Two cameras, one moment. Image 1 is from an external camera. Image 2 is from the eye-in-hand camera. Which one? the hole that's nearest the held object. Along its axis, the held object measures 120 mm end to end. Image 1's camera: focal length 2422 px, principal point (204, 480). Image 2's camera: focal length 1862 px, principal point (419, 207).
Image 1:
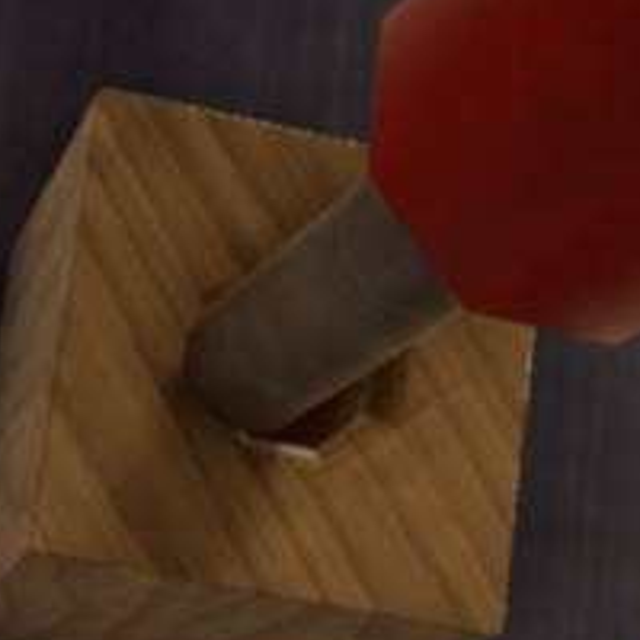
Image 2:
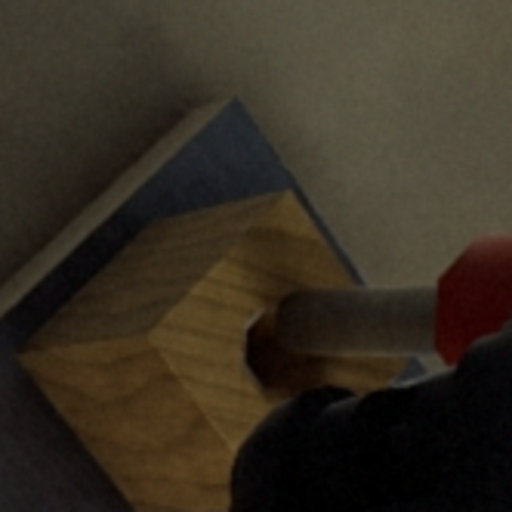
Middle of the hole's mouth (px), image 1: (300, 359)
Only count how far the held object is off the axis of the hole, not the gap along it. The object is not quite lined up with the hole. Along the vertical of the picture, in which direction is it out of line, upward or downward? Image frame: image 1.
Downward
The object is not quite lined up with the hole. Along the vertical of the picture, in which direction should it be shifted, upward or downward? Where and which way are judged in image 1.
Upward
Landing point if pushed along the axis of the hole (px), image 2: (295, 322)
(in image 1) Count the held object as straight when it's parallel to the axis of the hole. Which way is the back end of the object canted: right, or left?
It's canted right.
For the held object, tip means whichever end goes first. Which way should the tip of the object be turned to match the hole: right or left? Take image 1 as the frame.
Right
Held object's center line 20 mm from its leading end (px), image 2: (389, 320)
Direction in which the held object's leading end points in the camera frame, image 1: [-0.33, 0.21, 0.92]
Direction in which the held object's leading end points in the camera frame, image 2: [-0.60, 0.06, 0.80]
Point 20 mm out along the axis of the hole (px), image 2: (382, 336)
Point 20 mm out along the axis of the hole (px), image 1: (401, 266)
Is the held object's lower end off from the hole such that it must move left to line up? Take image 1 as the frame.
No
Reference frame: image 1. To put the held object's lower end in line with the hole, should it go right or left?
Right
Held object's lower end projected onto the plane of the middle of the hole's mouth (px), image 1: (242, 371)
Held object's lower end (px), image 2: (299, 321)
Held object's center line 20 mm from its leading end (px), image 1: (374, 273)
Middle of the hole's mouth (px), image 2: (285, 348)
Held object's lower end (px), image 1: (246, 367)
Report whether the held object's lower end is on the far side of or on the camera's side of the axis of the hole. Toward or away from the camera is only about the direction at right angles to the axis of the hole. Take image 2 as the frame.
Far side
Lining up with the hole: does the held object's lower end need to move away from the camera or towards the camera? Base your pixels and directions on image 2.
Towards
